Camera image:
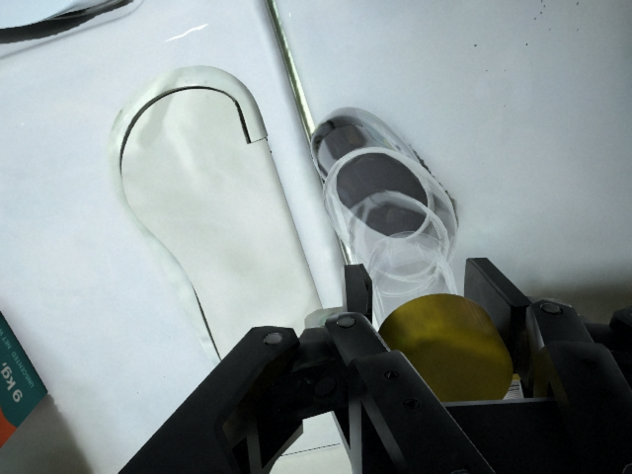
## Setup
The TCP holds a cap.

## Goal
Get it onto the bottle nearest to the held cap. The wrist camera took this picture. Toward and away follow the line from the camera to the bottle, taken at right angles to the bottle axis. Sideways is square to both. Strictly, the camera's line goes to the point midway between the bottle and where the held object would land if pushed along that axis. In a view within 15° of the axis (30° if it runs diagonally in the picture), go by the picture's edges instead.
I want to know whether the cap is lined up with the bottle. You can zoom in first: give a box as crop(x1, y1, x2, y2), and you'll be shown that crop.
crop(310, 220, 540, 450)
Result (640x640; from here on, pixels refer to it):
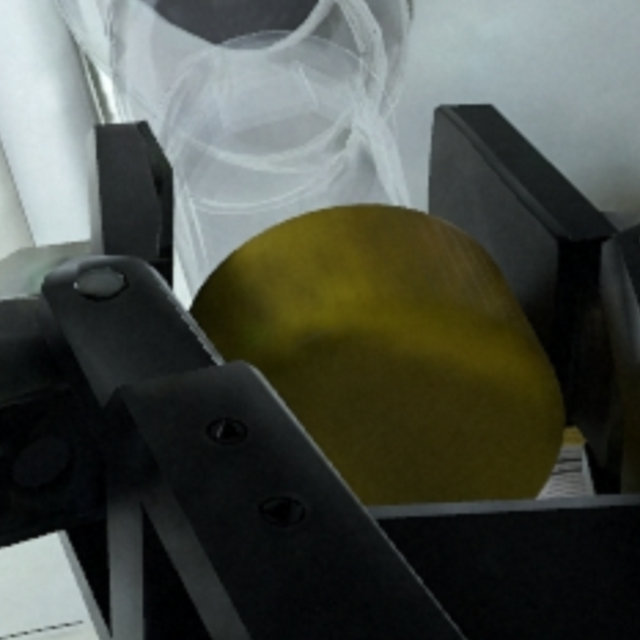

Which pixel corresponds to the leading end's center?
(344, 340)

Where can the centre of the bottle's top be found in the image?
(295, 210)

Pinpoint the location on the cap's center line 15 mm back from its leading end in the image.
(382, 443)

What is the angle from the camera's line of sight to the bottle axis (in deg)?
28.9 deg

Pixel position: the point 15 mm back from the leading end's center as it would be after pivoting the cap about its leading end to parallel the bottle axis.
(376, 428)

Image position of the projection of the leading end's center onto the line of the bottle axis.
(338, 328)

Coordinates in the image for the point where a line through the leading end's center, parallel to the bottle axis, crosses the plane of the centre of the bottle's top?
(300, 221)

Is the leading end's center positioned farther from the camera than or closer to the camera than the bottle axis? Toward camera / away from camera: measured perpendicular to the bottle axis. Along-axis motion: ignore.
Farther

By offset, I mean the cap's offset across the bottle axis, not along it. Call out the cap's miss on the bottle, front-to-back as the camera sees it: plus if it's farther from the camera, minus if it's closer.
+1.6 mm

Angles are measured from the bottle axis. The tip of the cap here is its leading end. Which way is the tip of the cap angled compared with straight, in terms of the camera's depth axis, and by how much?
Toward the camera, 7.1°

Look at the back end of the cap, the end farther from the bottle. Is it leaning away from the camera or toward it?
Away
